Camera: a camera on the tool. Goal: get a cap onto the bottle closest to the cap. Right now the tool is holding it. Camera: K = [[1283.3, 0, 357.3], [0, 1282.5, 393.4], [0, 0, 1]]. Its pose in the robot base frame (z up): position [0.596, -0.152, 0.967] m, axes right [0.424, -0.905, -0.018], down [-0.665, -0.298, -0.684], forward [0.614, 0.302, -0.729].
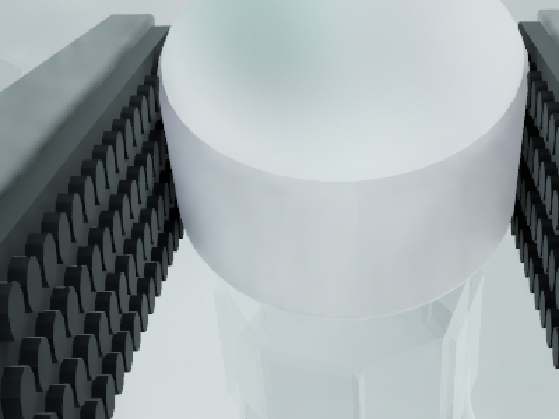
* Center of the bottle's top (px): (347, 282)
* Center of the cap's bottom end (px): (347, 200)
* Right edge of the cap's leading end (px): (510, 196)
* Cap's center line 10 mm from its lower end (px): (344, 125)
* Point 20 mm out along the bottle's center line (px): (342, 120)
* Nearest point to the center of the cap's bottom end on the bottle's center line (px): (345, 218)
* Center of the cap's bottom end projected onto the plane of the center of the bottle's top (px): (349, 265)
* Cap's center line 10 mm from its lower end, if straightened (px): (344, 116)
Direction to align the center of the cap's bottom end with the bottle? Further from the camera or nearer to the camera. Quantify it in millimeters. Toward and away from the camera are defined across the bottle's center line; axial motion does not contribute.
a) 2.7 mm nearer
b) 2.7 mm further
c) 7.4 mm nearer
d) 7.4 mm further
a
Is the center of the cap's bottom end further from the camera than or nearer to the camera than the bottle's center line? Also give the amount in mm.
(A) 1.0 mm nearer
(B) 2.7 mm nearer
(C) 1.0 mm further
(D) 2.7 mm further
D
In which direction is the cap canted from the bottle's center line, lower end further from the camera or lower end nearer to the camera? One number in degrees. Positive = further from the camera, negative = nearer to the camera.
+7
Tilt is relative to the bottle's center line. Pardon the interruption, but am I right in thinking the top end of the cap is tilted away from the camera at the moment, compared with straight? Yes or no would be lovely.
No
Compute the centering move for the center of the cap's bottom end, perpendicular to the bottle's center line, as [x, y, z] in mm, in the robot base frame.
[-2.5, -1.0, 0.0]
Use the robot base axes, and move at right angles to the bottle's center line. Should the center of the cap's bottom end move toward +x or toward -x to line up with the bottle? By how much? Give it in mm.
-x, 2.5 mm
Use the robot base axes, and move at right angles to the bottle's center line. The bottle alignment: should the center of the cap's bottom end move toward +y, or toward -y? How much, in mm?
-y, 1.0 mm
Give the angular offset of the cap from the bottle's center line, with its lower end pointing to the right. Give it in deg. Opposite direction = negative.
0
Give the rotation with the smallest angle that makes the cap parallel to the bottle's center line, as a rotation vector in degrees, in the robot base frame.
[-3, 6, 0]
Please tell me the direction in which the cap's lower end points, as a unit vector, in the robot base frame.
[0.11, 0.05, -0.99]
